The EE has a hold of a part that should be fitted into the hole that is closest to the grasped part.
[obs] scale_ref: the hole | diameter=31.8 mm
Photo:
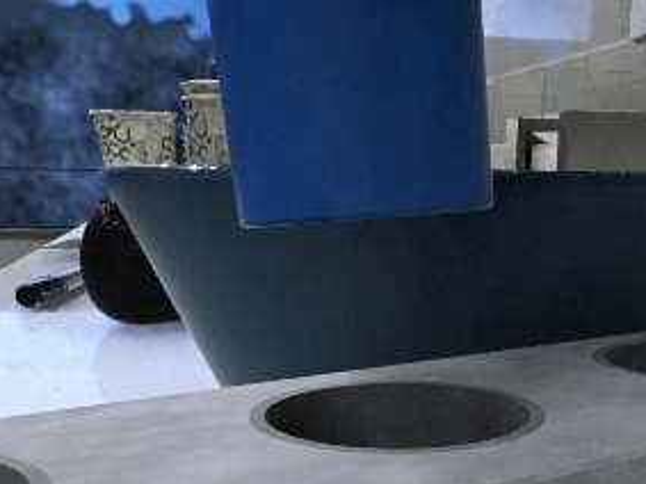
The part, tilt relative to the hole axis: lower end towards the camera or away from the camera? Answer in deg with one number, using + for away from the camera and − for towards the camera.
-2.5
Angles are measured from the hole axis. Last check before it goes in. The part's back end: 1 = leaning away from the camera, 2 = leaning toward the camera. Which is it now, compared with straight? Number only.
1
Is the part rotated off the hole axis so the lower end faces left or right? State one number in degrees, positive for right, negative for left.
5.2
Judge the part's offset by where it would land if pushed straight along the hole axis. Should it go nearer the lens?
Yes
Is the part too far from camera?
Yes
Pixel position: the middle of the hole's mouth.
(398, 411)
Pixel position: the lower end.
(368, 218)
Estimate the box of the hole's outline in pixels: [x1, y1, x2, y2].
[264, 383, 530, 448]
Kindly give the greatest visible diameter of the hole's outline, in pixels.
266
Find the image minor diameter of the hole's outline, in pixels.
65
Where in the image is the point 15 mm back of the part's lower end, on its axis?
(353, 76)
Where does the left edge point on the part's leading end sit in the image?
(241, 228)
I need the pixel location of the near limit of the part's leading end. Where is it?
(366, 219)
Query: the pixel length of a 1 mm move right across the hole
8.3
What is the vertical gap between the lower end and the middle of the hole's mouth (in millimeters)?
21.7
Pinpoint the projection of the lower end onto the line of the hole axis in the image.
(396, 221)
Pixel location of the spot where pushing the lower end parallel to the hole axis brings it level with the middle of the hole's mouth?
(372, 400)
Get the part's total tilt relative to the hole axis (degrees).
5.7
